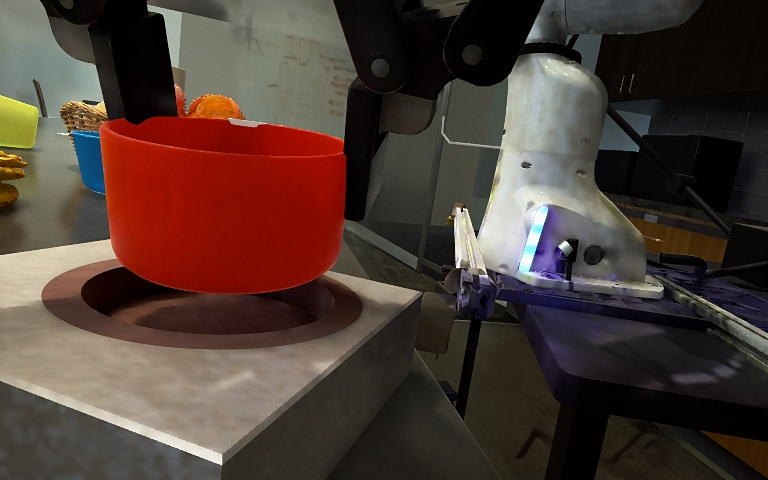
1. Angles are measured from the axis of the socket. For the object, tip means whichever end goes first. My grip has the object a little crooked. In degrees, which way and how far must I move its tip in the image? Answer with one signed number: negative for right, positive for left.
2.8°

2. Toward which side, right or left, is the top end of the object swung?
left

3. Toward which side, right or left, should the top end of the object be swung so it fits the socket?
right

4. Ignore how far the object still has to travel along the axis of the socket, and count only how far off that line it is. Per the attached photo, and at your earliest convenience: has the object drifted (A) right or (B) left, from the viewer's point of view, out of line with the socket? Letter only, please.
A

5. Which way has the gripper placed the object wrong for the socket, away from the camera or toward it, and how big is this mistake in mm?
Away from the camera, 7 mm.

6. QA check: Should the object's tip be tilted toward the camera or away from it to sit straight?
The tip should be tilted 7.0° toward the camera.

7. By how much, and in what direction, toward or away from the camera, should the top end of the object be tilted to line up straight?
7.0° away from the camera
